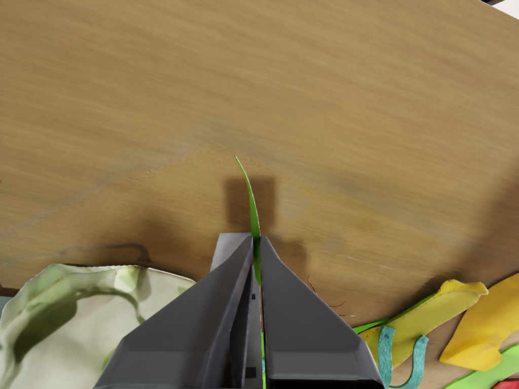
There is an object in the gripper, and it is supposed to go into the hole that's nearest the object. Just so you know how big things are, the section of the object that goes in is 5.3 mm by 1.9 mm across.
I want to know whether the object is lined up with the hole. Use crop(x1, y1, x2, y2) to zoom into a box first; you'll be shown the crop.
crop(220, 230, 320, 330)
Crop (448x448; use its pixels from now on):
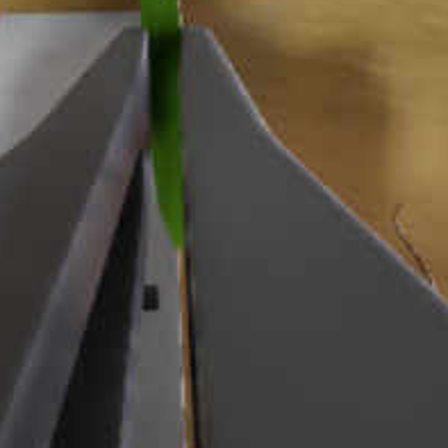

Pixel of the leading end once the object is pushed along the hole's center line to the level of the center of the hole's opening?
x=181, y=304

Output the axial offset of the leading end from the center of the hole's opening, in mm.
12.4 mm

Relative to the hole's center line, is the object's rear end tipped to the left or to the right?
Left

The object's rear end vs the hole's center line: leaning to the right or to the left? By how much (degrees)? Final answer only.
Left, 5°

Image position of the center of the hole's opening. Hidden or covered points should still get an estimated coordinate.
x=132, y=298

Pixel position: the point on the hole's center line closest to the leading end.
x=130, y=235

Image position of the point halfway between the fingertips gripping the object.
x=167, y=66

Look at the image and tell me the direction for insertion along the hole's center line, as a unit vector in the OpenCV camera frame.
[0.00, 0.92, 0.40]

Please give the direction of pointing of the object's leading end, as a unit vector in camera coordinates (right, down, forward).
[0.09, 0.91, 0.41]

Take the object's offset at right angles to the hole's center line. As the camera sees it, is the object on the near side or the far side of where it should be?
the near side

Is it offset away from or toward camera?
Toward

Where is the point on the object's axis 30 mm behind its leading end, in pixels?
x=161, y=69

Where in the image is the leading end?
x=181, y=241
